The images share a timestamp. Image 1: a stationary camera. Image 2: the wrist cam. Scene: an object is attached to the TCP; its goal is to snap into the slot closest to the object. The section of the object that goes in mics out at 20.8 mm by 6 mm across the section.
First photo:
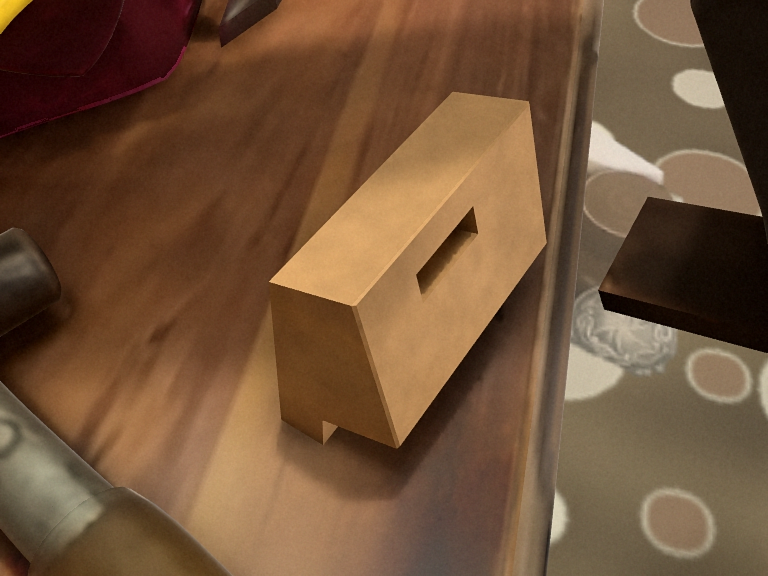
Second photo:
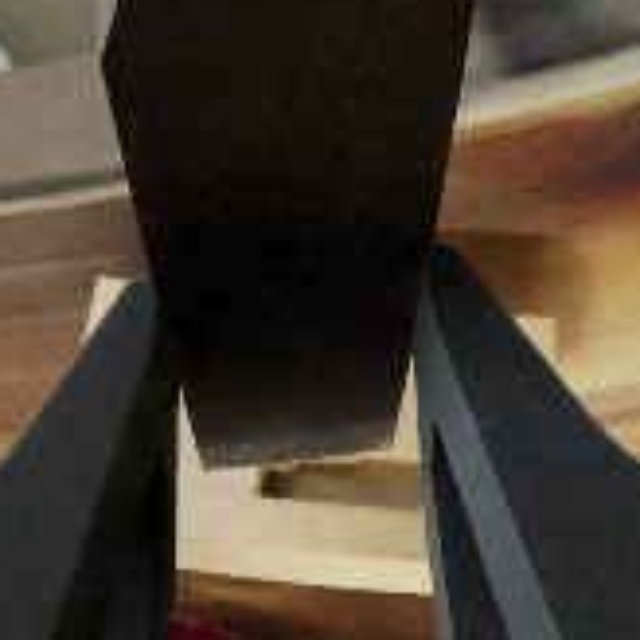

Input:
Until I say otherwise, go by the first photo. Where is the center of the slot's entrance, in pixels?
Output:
[448, 253]
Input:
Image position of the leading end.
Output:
[624, 252]
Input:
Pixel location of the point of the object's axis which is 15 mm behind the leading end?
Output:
[711, 271]
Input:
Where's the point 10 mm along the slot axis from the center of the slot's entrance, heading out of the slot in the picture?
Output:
[494, 264]
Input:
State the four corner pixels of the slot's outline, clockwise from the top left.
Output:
[473, 205], [478, 234], [423, 303], [416, 274]
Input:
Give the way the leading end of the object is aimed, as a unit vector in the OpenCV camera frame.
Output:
[-0.80, -0.23, 0.55]
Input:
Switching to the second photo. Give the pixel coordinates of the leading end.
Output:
[294, 437]
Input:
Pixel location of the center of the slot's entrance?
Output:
[339, 480]
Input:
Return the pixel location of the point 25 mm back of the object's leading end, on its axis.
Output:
[293, 353]
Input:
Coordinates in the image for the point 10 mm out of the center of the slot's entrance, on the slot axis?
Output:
[339, 457]
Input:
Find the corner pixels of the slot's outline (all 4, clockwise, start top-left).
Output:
[260, 447], [423, 462], [419, 511], [253, 496]
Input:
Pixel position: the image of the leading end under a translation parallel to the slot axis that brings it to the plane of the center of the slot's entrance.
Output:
[301, 517]
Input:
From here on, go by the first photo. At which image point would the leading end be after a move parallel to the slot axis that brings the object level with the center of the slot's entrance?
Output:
[454, 216]
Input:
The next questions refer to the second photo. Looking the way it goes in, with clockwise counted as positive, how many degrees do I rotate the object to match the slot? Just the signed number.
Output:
+15
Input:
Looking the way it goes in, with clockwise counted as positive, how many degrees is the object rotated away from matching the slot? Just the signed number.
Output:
-15
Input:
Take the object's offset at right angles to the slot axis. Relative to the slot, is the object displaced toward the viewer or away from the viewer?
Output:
Toward the viewer
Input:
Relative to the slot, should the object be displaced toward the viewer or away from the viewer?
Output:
Away from the viewer
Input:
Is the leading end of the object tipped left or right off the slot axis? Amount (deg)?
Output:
1 deg left
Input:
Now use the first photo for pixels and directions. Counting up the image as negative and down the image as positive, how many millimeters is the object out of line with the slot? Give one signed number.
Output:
-7.2 mm
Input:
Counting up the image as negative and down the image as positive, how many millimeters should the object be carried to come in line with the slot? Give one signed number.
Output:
+7.2 mm
